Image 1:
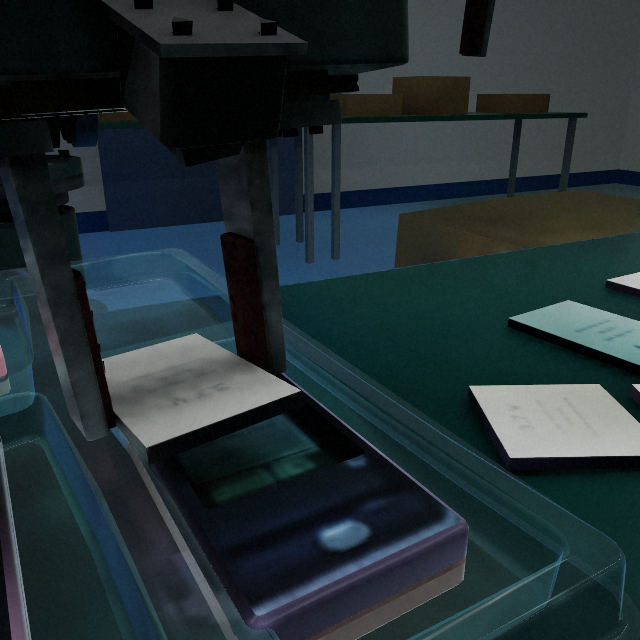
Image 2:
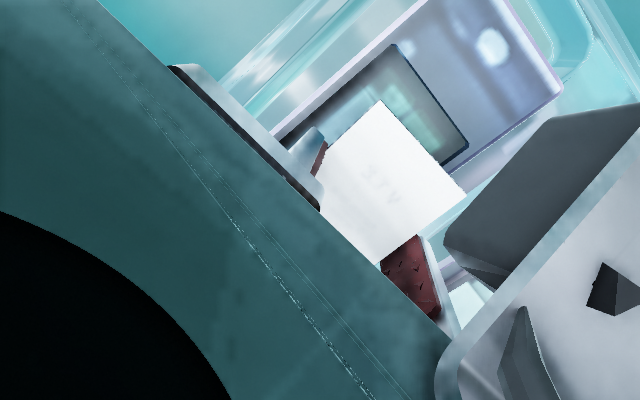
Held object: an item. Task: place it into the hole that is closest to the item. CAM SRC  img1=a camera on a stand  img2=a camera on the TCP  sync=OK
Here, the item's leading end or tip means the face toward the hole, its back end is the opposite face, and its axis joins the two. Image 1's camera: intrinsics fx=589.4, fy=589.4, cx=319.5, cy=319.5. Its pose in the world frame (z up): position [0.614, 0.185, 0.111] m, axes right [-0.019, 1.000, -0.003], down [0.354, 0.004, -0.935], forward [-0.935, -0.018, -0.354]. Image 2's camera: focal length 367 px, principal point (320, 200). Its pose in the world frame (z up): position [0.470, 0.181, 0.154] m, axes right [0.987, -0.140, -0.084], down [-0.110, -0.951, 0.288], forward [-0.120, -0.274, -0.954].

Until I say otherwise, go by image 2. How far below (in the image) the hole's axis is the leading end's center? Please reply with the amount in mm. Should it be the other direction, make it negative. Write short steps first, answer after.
Leading end at (346, 210), hole at (352, 160)
Gap along the axis ≈ 6.0 mm
Pushed straight in, it lands at (347, 205)
Its miss has a component of 45.2 px down in the image
Scale that way ≈ 2.7 px/mm
Offset = 45.2 / 2.7 = 16.7 mm
So: 16.7

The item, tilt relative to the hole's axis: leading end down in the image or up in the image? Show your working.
Leading end at (346, 210)
10 mm back along its center line: (345, 222)
If it were straight, that would be at (346, 219)
The difference has a component of 2.6 px down in the image
At about 2.89 px/mm, that's 2.6 / 2.89 = 0.9 mm
Its back end leans asin(0.9 / 10) = 5° that way, so its leading end points up in the image
So: Up

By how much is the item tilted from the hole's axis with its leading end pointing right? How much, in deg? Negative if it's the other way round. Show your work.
Leading end at (346, 210)
10 mm back along its center line: (345, 222)
If it were straight, that would be at (346, 219)
The difference has a component of 1.1 px left
At about 3.08 px/mm, that's 1.1 / 3.08 = 0.4 mm
Its back end leans asin(0.4 / 10) = 2° that way, so its leading end points right
So: 2

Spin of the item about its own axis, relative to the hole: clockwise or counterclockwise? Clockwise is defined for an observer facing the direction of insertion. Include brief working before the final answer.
Across its leading end, its midline runs from (305, 168) to (386, 249)
Matched to the hole, that would run from (308, 165) to (383, 251)
So it's rolled about 4° counterclockwise
So: Counterclockwise

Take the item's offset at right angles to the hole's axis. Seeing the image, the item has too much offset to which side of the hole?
The left

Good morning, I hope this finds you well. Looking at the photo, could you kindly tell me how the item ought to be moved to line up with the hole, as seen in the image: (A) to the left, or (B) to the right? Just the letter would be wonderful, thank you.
B

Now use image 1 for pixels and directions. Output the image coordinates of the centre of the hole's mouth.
(235, 417)

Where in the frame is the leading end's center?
(179, 392)

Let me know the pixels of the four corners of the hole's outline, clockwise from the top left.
(126, 387), (253, 357), (368, 453), (205, 512)

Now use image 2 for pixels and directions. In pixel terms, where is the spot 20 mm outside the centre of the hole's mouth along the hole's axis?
(352, 172)

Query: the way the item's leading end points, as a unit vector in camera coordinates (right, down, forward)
[0.12, -0.37, 0.92]

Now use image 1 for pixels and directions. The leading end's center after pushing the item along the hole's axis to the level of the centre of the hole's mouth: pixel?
(181, 410)

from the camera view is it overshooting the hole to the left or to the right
to the left

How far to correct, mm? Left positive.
-15.1 mm
